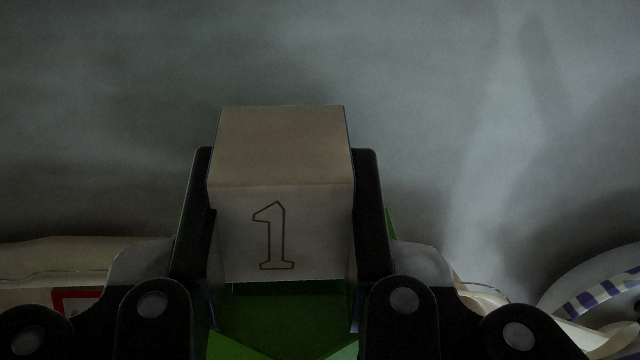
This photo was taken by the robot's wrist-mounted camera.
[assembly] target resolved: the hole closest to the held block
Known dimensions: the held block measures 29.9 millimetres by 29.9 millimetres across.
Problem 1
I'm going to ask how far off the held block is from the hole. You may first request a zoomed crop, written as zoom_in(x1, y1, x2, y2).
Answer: zoom_in(120, 50, 430, 360)
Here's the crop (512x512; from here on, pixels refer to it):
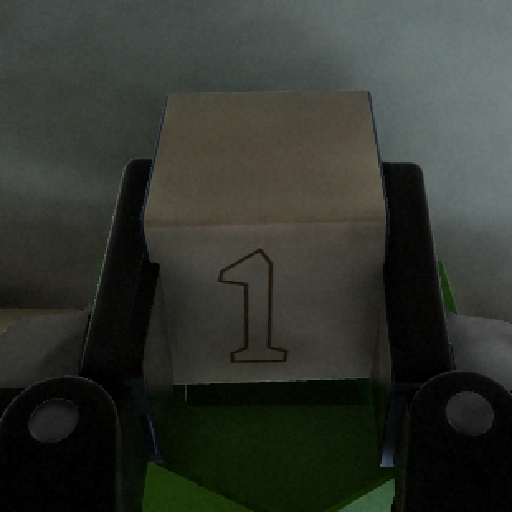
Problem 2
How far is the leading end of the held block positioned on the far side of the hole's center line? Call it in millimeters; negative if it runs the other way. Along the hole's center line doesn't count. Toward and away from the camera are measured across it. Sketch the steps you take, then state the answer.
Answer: Leading end at (276, 307), hole at (283, 329)
Gap along the axis ≈ 9.6 mm
Pushed straight in, it lands at (271, 350)
Its miss has a component of 21.6 px nearer to the camera
Scale that way ≈ 4.51 px/mm
Offset = 21.6 / 4.51 = 4.8 mm
Final answer: -4.8
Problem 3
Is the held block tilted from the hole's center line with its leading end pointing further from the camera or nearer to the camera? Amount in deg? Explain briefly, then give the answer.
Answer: Leading end at (276, 307)
20 mm back along its center line: (270, 206)
If it were straight, that would be at (287, 205)
The difference has a component of 1.7 px nearer to the camera
At about 4.39 px/mm, that's 1.7 / 4.39 = 0.4 mm
Its rear end leans asin(0.4 / 20) = 1° that way, so its leading end points further from the camera
Final answer: Further, 1°
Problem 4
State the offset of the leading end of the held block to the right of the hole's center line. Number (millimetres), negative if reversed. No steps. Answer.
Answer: -1.6
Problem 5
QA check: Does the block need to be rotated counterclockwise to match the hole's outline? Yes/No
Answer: Yes
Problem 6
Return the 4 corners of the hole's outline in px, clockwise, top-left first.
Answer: (190, 264), (363, 268), (390, 405), (184, 405)
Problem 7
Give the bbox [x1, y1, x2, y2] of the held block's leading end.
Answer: [168, 241, 381, 387]
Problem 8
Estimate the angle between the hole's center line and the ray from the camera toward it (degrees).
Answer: 44°
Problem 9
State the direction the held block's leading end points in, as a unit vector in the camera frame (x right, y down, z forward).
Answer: [0.00, 0.78, 0.63]
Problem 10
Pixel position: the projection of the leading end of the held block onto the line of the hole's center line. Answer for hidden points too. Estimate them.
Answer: (288, 287)
